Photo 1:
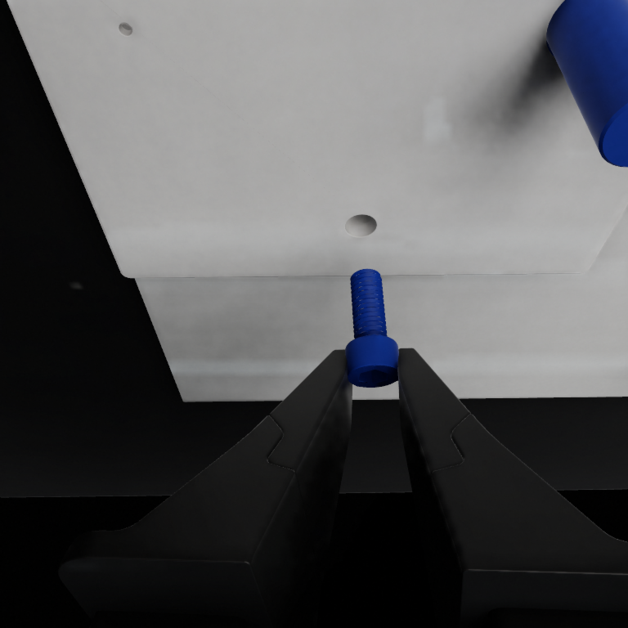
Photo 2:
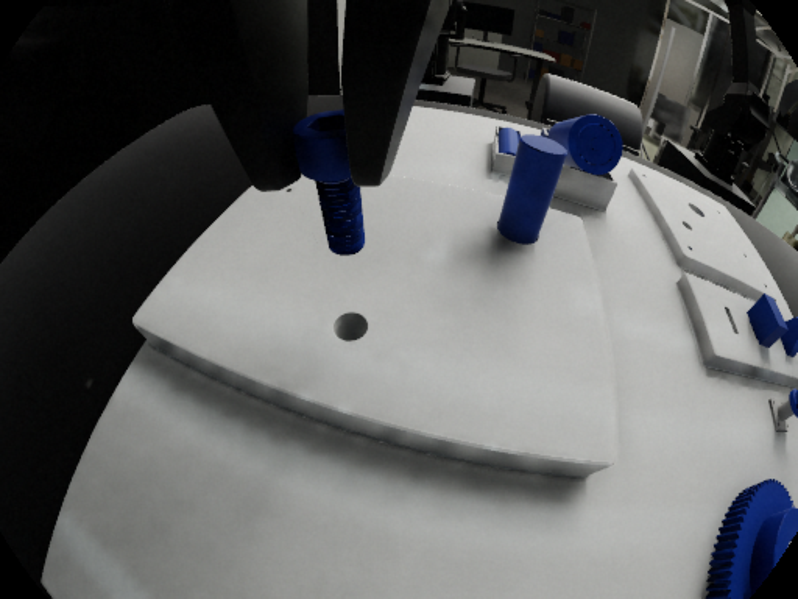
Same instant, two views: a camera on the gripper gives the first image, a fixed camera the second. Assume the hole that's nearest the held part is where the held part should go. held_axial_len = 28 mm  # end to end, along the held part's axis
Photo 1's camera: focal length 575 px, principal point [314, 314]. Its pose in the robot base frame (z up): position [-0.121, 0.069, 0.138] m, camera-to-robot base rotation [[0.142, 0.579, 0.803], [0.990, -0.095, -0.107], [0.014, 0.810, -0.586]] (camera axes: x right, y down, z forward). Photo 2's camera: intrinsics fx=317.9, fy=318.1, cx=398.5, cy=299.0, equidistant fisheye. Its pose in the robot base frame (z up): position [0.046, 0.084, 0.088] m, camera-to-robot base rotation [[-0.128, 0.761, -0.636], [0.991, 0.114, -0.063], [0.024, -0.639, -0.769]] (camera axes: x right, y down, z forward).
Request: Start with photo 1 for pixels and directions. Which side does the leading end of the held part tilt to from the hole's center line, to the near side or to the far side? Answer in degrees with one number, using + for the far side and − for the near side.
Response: -4
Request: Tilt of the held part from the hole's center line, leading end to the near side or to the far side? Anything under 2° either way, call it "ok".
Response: near side
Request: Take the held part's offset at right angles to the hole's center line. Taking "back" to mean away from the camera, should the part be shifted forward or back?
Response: back
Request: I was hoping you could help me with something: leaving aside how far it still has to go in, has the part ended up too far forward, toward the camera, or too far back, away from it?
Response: forward
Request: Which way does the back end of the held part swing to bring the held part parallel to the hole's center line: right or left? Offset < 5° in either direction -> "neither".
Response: neither
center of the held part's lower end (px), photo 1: [365, 277]
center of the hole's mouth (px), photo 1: [360, 226]
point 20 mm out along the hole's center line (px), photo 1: [365, 279]
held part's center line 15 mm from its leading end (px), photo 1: [369, 328]
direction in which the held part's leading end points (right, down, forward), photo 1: [-0.02, -0.85, 0.52]
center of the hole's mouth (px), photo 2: [350, 326]
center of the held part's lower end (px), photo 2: [347, 243]
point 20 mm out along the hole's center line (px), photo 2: [341, 272]
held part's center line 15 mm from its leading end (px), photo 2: [338, 187]
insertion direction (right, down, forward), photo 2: [-0.02, 0.64, 0.77]
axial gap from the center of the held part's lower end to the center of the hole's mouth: 23.7 mm
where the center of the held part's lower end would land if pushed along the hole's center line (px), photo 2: [355, 310]
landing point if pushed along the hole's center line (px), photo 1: [360, 213]
